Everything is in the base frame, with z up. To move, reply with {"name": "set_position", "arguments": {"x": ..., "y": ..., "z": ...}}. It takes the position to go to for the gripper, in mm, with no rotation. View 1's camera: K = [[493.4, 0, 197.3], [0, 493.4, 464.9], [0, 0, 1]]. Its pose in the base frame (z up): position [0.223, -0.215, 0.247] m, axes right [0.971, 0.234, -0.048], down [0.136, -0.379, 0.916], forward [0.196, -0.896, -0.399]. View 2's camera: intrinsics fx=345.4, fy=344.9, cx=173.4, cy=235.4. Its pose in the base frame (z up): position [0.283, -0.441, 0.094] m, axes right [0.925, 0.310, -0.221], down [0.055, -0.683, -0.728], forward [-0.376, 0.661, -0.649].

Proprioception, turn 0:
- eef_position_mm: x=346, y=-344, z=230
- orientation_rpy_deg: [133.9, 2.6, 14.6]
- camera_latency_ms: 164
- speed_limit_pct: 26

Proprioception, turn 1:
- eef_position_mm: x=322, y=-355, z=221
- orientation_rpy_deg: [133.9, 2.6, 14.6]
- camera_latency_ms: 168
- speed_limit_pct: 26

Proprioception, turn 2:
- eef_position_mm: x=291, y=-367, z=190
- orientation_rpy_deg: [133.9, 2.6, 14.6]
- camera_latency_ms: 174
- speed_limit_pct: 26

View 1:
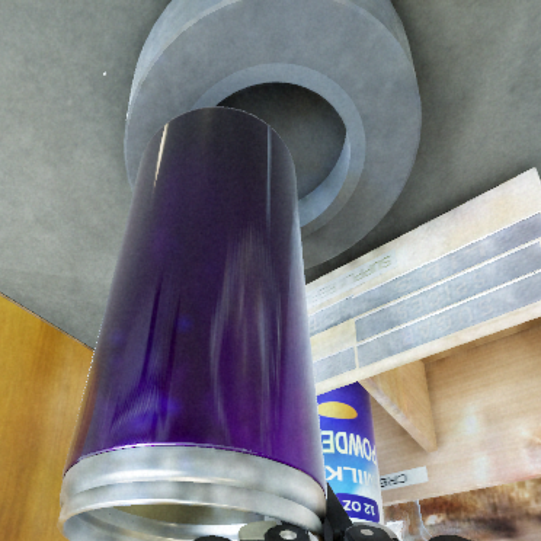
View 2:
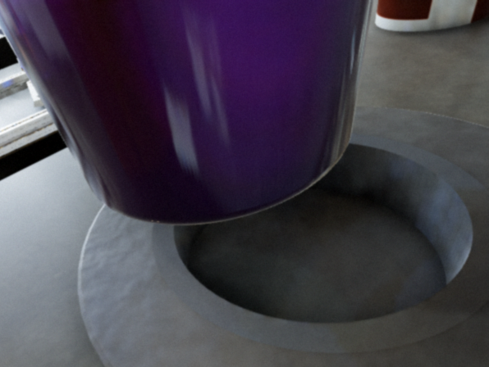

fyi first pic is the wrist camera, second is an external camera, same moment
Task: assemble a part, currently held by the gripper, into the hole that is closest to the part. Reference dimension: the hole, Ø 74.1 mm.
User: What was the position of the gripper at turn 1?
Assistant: x=322, y=-355, z=221
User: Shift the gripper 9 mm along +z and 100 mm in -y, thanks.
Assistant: {"name": "set_position", "arguments": {"x": 291, "y": -467, "z": 199}}
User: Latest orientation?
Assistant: [133.9, 2.6, 14.6]
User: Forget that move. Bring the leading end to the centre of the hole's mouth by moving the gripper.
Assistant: {"name": "set_position", "arguments": {"x": 315, "y": -369, "z": 170}}
